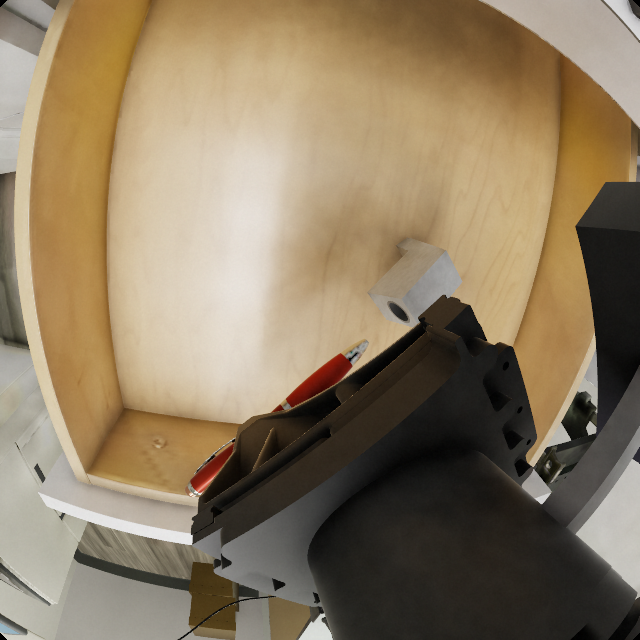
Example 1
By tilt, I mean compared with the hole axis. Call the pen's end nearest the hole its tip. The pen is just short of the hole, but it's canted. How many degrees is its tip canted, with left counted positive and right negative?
-4°
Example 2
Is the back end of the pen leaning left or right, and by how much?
Left, 4°
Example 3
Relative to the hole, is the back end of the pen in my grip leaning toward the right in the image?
No
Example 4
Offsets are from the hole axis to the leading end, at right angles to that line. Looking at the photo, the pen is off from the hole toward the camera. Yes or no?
No
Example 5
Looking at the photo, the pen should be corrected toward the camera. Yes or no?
Yes
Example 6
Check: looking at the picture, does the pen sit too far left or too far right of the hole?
Too far left
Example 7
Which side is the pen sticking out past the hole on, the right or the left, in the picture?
left
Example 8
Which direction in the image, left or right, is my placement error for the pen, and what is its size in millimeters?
Left, 1.6 mm
